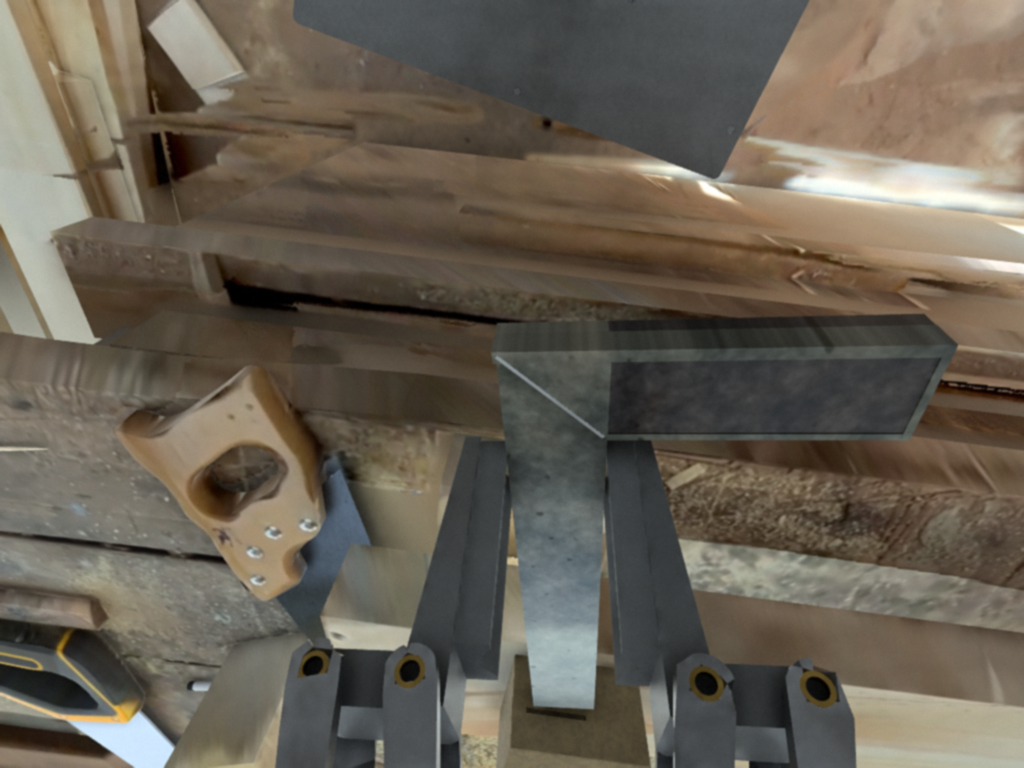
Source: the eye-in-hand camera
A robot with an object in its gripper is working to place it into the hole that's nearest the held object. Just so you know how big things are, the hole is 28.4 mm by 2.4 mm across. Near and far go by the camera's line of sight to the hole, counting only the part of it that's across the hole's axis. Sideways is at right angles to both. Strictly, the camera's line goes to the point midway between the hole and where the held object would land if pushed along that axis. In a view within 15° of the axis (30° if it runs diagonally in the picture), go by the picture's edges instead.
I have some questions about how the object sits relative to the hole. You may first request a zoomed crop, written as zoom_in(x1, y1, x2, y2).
zoom_in(510, 560, 700, 750)
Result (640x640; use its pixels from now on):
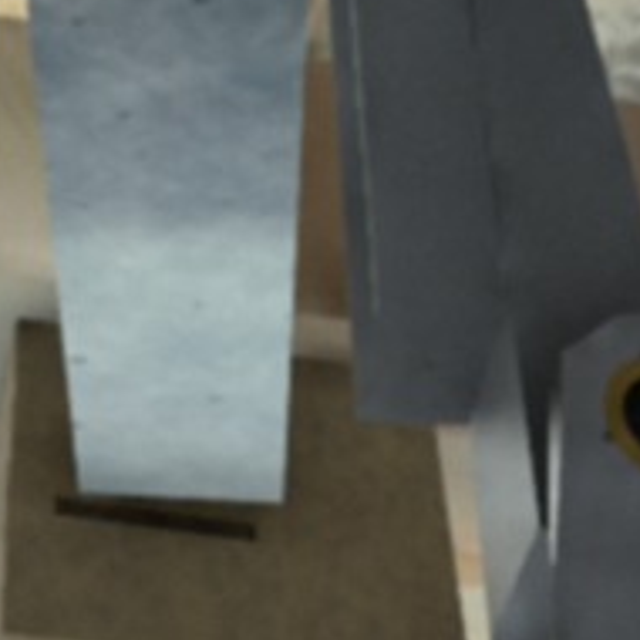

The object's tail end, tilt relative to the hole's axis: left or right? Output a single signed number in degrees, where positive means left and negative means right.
9

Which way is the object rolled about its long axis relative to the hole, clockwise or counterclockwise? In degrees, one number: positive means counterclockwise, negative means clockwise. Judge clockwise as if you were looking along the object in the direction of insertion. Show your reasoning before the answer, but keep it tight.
Across its leading end, its midline runs from [80, 486] to [282, 496]
Matched to the hole, that would run from [79, 487] to [282, 494]
So it's rolled about 1° clockwise
=> -1

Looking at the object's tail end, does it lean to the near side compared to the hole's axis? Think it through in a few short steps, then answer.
Leading end at [180, 491]
50 mm back along its center line: [175, 311]
If it were straight, that would be at [262, 279]
The difference has a component of 62.1 px to the near side
At about 7.35 px/mm, that's 62.1 / 7.35 = 8.4 mm
Its tail end leans asin(8.4 / 50) = 10° that way, so its leading end points to the far side
=> yes

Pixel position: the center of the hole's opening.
[155, 519]

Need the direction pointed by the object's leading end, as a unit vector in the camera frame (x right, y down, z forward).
[0.07, 0.79, 0.60]

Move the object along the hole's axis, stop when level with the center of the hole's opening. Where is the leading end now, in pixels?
[168, 523]
